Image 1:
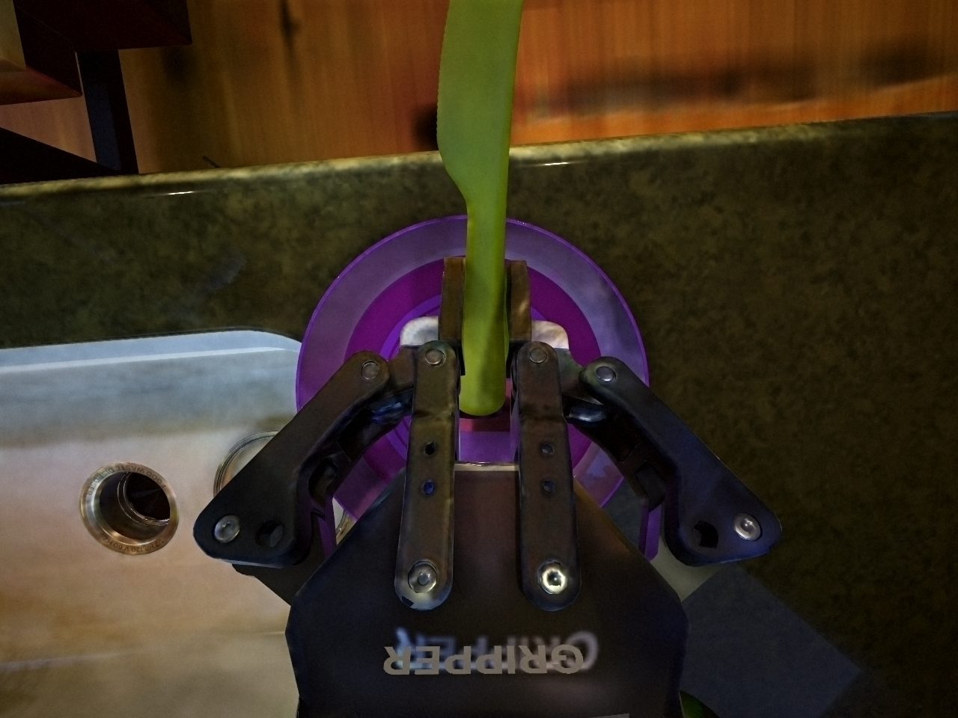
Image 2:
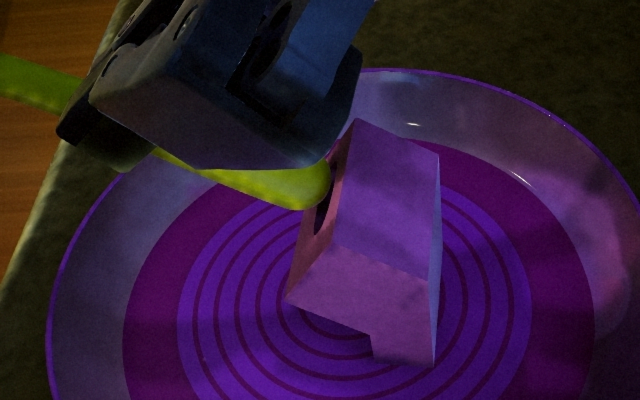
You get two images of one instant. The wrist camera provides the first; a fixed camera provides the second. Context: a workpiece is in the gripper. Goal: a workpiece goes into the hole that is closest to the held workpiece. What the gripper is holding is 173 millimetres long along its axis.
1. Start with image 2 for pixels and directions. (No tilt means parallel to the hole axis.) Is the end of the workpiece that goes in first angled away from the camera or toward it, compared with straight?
toward
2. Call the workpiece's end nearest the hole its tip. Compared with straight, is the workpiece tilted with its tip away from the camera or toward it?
It's tilted with its tip toward the camera.
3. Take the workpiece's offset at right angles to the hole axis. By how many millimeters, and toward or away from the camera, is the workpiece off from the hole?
0.8 mm toward the camera.
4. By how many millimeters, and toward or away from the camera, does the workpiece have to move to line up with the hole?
0.8 mm away from the camera.
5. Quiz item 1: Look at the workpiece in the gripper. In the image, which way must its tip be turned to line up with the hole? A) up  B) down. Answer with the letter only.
B
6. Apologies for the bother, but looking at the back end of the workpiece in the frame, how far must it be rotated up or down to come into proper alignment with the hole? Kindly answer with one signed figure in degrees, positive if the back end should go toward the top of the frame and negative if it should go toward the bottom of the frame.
+4°
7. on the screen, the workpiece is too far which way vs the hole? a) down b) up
b
